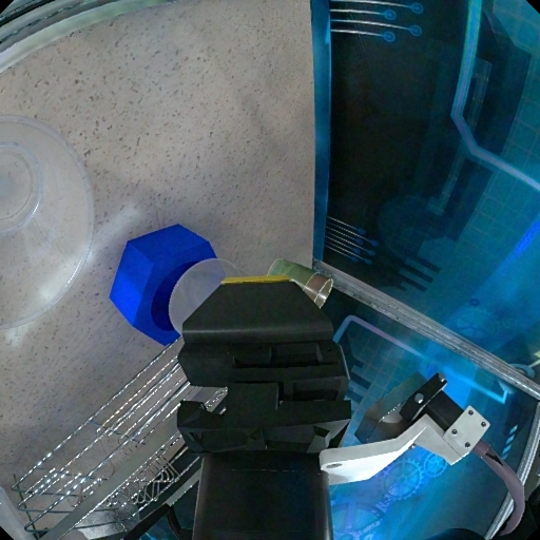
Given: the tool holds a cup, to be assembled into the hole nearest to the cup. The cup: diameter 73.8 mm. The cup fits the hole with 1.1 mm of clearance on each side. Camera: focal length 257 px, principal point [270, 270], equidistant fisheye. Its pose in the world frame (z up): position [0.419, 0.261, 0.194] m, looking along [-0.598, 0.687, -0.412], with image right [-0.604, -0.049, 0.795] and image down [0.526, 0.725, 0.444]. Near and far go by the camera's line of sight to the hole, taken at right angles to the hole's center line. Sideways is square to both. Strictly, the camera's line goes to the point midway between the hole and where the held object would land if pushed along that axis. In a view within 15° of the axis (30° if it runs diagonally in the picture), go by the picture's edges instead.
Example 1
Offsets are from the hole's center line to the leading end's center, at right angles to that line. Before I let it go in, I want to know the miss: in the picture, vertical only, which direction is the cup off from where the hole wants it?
Up
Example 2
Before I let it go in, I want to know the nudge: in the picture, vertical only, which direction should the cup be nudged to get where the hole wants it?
Down
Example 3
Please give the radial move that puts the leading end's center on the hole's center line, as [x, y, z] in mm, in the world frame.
[4.7, 17.2, 0.0]
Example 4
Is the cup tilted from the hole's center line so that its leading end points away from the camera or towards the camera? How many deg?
Away, 15°
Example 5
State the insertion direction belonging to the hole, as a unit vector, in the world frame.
[0.00, 0.00, -1.00]
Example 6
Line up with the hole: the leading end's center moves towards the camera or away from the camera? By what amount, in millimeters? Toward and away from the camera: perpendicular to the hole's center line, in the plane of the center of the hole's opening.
Away, 13.7 mm
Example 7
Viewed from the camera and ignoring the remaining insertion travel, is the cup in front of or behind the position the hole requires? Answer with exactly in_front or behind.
in_front
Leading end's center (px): [208, 300]
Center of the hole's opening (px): [184, 297]
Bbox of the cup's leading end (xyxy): [168, 258, 242, 338]
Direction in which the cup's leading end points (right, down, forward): [-0.70, -0.33, 0.63]
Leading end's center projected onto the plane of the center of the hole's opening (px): [184, 282]
